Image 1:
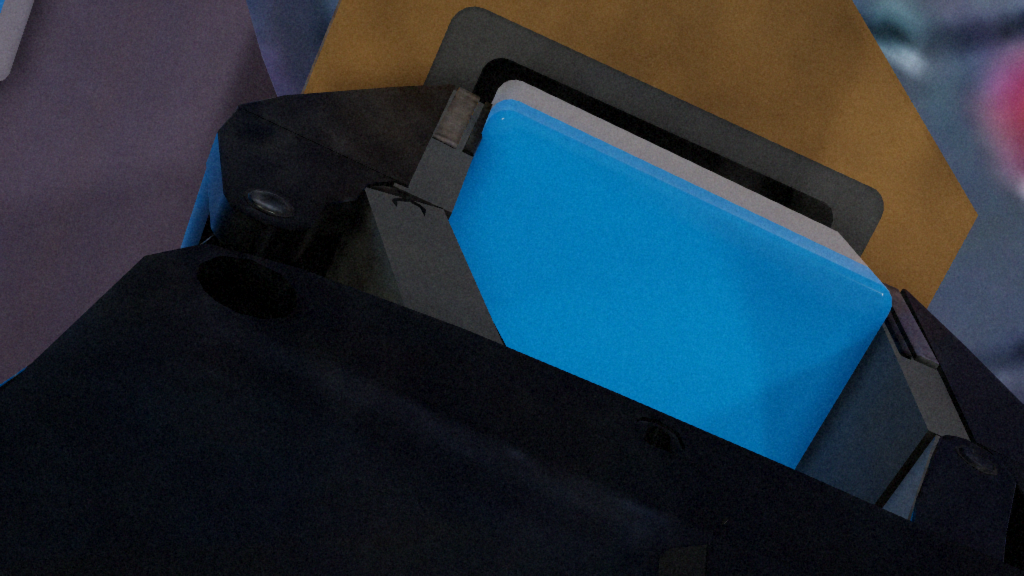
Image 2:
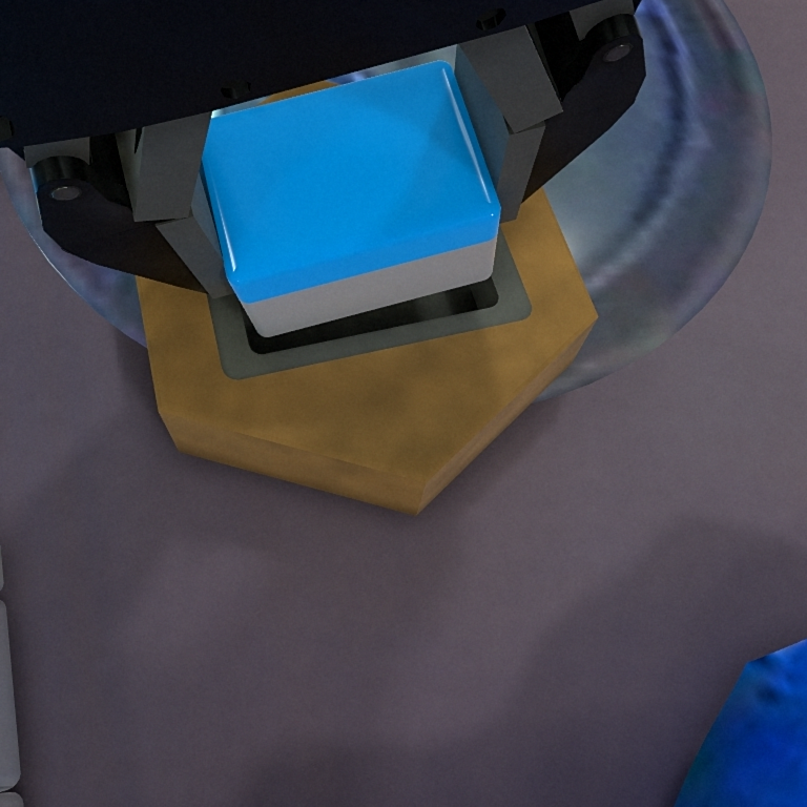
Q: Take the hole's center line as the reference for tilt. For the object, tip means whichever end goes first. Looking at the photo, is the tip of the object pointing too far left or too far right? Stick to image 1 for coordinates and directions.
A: It's pointing too far right.
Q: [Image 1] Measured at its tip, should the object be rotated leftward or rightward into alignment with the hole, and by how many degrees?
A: Leftward, 9.7°
